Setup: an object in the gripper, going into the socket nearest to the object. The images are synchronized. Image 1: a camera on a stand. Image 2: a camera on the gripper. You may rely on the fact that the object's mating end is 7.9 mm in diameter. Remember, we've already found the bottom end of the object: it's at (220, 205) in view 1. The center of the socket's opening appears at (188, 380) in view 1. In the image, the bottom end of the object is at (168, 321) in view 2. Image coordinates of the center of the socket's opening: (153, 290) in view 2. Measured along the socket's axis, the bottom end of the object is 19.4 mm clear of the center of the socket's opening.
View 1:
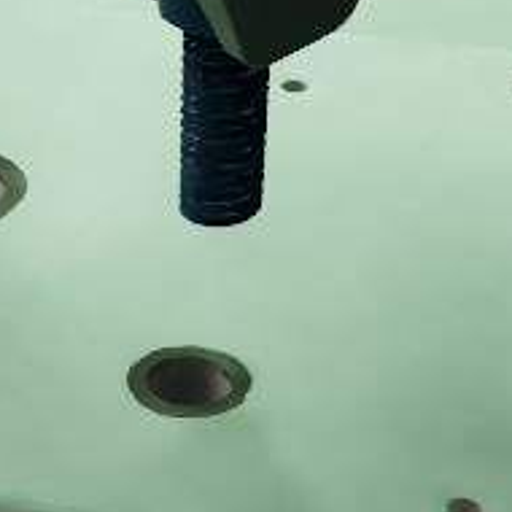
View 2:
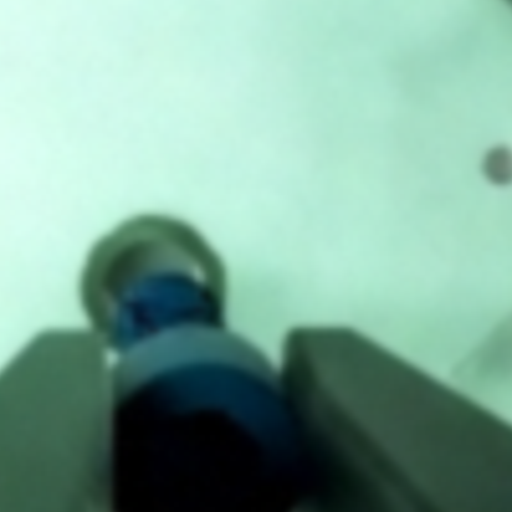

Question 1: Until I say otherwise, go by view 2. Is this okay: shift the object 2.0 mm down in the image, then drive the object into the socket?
No. Tilt the object's rear end 4° up in the image, pivoting on its leading end. Then make that move, and guide it straight in.
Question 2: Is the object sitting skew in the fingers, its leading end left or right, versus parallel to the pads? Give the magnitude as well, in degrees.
0°
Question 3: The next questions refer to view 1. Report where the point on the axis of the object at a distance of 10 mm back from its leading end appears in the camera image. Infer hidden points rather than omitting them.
(224, 109)
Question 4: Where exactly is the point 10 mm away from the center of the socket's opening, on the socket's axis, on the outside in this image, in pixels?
(195, 296)
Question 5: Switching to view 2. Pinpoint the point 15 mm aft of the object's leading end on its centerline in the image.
(185, 390)
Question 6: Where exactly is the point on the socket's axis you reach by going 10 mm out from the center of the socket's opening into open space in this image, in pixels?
(160, 318)
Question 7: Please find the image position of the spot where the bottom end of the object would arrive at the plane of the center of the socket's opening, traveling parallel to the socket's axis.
(154, 267)
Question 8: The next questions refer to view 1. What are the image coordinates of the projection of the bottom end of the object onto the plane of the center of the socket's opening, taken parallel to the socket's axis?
(205, 375)
